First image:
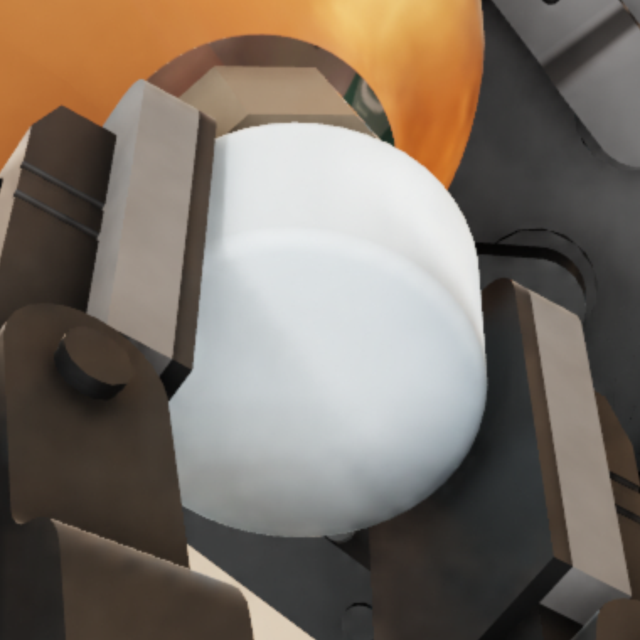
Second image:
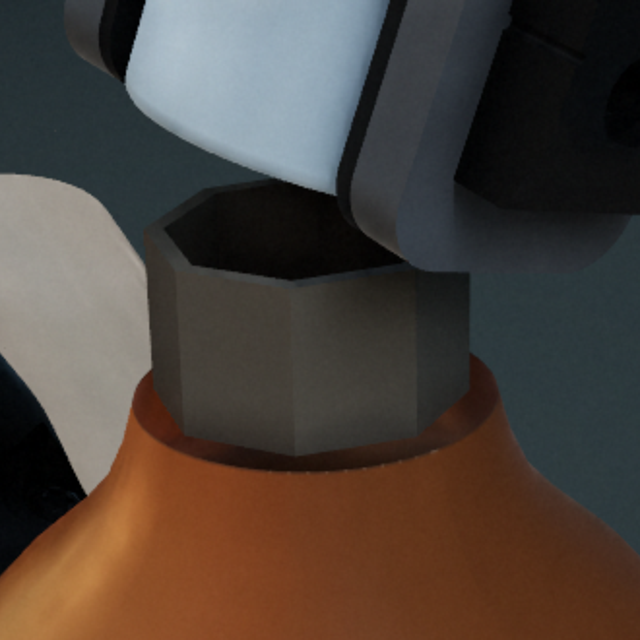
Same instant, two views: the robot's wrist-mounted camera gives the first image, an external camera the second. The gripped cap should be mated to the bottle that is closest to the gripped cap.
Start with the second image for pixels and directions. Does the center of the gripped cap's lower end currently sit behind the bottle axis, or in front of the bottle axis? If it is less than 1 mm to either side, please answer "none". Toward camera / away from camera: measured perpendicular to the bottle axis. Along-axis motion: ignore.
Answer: none
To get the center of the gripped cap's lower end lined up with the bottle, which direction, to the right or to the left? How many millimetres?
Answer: left, 1 mm
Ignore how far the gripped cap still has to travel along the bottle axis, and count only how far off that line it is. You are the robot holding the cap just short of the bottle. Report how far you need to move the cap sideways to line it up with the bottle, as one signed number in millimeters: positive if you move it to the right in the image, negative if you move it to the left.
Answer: -1 mm
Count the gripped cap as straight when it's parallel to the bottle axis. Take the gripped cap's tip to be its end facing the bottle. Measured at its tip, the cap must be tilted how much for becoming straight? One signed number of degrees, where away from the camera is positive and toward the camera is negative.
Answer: +5°
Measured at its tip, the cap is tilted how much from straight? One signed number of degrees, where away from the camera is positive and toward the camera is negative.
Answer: -5°
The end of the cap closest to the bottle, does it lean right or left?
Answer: It leans left.
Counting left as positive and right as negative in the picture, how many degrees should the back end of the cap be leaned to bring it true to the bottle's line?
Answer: 18°
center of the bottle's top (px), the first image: (289, 239)
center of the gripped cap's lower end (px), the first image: (298, 269)
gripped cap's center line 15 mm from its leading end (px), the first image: (294, 379)
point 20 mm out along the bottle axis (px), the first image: (352, 336)
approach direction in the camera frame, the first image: [-0.18, -0.33, 0.92]
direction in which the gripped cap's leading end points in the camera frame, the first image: [0.08, -0.52, 0.85]
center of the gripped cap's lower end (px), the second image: (314, 142)
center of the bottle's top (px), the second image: (304, 225)
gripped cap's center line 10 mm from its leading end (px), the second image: (356, 10)
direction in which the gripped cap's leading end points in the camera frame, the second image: [-0.25, 0.88, 0.41]
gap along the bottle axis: 7 mm
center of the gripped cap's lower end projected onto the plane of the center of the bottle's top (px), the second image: (316, 227)
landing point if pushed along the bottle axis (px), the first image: (279, 239)
